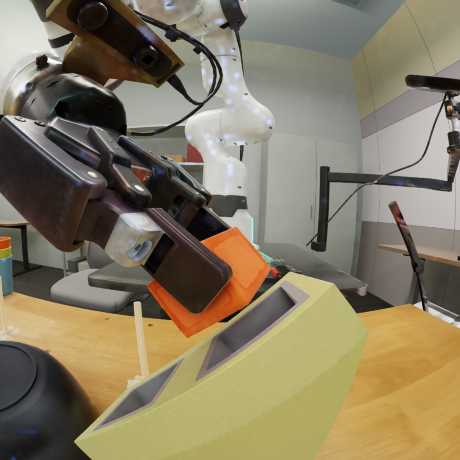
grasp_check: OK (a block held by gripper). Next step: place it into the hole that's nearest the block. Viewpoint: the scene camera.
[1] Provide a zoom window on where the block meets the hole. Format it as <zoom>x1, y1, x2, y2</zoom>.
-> <zoom>130, 230, 340, 440</zoom>
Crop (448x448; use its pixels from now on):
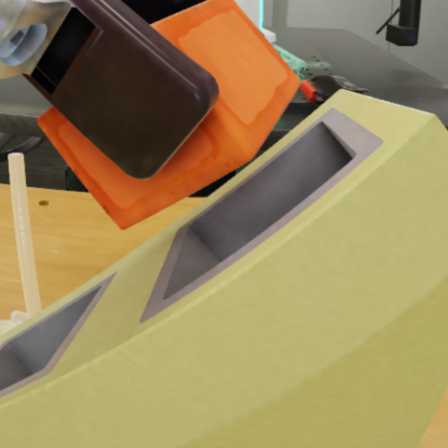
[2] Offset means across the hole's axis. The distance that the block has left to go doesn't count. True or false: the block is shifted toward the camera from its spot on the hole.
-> False
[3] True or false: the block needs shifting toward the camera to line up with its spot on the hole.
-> True
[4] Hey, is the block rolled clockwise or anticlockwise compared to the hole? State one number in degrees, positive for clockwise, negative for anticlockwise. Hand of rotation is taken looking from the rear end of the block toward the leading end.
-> 25
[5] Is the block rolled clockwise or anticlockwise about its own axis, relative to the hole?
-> Clockwise
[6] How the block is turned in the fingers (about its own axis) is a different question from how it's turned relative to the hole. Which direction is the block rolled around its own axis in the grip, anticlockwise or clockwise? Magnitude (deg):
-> Clockwise, 7°
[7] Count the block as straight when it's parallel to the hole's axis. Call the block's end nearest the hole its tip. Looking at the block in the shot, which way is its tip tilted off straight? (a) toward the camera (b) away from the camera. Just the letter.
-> b
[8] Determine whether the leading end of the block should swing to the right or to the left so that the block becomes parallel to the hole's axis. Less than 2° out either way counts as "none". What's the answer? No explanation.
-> none
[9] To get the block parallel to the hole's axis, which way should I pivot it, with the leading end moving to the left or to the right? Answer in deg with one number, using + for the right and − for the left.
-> 1
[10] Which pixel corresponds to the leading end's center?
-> [217, 156]
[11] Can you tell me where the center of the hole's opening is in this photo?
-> [256, 199]
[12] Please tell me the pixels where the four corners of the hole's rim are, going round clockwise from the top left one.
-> [188, 225], [321, 120], [362, 152], [161, 302]
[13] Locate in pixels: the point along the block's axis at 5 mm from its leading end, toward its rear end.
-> [202, 138]
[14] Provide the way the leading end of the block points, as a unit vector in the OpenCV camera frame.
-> [0.62, 0.78, -0.10]
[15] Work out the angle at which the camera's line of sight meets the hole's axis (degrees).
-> 76°
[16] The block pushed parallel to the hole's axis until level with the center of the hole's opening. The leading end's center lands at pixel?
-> [249, 194]
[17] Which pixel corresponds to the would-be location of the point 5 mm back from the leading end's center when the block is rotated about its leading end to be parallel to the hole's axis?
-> [202, 138]
